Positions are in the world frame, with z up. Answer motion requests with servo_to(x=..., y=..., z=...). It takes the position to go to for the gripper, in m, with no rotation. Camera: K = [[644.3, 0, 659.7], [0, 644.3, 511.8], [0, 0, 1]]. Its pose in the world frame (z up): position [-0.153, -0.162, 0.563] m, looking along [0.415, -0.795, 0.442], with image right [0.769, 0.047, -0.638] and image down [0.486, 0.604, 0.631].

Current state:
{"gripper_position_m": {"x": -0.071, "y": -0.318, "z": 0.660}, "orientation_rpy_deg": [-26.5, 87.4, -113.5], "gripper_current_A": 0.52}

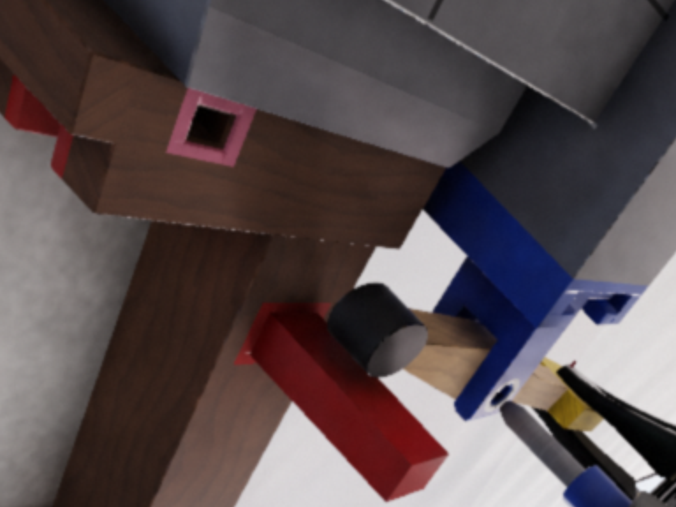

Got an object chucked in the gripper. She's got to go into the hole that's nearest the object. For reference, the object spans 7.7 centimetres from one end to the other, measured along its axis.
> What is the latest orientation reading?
[-26.5, 87.4, -113.5]
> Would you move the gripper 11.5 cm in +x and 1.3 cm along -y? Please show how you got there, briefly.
Now at {"x": -0.071, "y": -0.318, "z": 0.660}
Move by {"x": 0.115, "y": -0.013, "z": 0.000}
x: -0.071 + 0.115 = 0.044
y: -0.318 - 0.013 = -0.331
z: 0.660 + 0.000 = 0.660
Answer: servo_to(x=0.044, y=-0.331, z=0.660)
